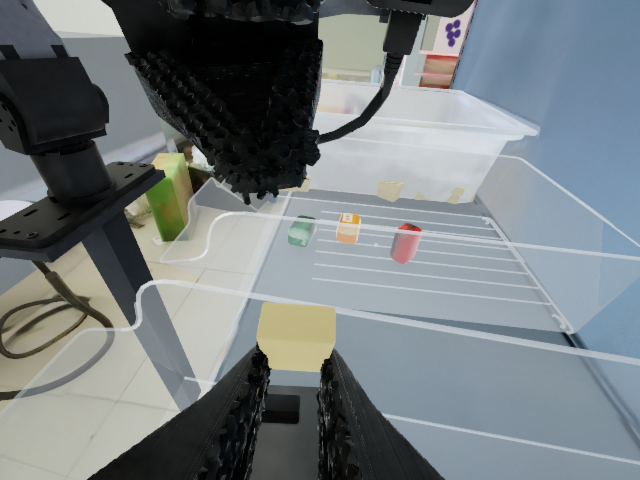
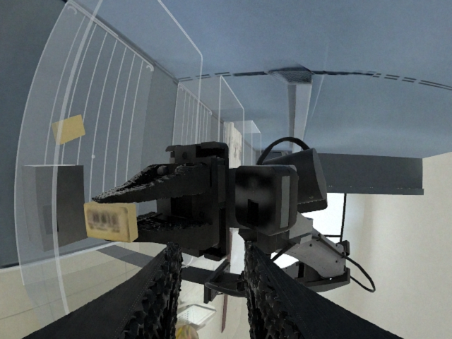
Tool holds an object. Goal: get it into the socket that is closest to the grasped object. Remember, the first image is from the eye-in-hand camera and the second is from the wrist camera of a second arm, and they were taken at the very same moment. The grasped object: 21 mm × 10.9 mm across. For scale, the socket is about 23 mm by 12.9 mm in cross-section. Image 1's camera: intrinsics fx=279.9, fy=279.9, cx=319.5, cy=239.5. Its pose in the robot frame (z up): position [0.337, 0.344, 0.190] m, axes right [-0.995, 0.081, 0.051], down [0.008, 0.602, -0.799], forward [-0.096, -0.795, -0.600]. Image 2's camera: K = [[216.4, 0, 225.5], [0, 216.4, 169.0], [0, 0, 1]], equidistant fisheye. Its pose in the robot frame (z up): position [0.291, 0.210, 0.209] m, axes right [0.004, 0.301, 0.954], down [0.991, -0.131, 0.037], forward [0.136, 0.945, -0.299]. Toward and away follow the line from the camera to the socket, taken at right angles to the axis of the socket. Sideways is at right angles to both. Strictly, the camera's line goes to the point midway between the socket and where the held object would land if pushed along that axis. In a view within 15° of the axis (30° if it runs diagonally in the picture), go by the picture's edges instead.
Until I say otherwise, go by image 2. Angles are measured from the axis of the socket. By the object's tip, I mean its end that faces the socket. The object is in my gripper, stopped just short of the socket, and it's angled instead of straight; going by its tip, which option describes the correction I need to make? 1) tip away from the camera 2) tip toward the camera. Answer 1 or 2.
1
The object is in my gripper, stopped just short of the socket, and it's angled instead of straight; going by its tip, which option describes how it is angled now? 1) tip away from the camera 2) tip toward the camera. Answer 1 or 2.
2
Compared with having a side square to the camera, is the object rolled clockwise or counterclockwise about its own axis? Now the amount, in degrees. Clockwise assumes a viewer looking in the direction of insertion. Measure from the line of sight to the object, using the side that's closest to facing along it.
counterclockwise, 17.0°
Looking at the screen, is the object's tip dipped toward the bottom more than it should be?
Yes
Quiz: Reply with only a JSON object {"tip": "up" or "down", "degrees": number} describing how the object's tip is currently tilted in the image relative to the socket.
{"tip": "down", "degrees": 8.6}
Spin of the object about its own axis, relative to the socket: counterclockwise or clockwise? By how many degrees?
clockwise, 0.3°
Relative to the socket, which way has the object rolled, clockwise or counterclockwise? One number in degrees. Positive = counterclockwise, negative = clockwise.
-0.3
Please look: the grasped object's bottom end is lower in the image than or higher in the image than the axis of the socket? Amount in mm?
higher, 10.6 mm
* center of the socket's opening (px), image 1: [275, 408]
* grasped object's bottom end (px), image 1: [296, 355]
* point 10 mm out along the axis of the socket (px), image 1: [274, 398]
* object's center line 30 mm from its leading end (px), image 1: [297, 324]
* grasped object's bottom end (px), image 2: [89, 218]
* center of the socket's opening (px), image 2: [50, 219]
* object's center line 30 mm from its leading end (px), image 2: [130, 223]
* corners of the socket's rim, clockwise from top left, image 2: [42, 206], [55, 204], [59, 231], [46, 235]
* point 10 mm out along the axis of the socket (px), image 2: [56, 222]
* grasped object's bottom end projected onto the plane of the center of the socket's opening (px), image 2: [52, 206]
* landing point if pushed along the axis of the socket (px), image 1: [296, 416]
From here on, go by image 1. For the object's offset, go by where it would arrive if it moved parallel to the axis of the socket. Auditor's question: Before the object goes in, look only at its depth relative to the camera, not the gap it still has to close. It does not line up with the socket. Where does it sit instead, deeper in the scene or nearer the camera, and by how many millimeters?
Nearer the camera, 5.0 mm
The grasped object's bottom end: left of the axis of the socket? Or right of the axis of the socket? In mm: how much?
right, 9.6 mm
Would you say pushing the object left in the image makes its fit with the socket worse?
No
